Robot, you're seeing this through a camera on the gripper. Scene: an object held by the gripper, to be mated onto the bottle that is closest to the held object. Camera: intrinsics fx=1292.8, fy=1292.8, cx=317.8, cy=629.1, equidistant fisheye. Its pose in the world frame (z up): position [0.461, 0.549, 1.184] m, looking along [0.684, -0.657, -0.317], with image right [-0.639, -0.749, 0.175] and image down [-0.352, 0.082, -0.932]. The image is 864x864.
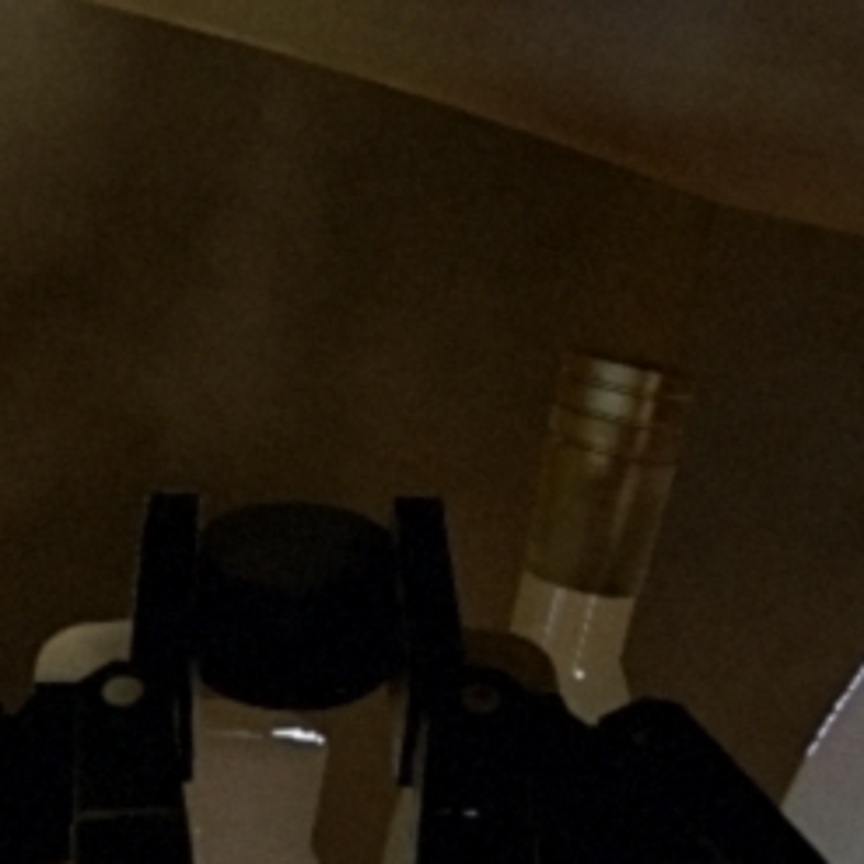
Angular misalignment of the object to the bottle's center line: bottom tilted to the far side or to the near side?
Far side
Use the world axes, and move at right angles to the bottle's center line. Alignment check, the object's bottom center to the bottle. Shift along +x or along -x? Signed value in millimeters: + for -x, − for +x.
-2.9
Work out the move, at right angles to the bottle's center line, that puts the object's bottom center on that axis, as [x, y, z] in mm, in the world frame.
[2.9, 3.7, 0.0]
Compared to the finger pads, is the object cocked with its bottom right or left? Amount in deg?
0°
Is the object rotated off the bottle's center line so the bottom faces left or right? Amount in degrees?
8° right
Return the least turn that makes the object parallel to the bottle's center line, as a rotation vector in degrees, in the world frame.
[13, 3, 0]
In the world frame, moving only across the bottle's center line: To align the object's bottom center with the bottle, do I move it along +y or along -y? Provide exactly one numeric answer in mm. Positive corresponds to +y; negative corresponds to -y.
3.7
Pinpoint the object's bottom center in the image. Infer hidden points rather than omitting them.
(292, 657)
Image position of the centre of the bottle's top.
(246, 733)
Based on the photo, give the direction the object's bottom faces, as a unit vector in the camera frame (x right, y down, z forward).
[-0.04, 0.87, 0.49]
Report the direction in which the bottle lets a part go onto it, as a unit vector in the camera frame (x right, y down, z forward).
[-0.18, 0.93, 0.32]
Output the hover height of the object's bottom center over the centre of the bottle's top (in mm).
13.1
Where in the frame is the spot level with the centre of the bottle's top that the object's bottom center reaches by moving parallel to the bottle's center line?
(277, 738)
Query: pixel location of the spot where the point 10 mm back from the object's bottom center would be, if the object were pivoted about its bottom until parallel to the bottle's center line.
(303, 593)
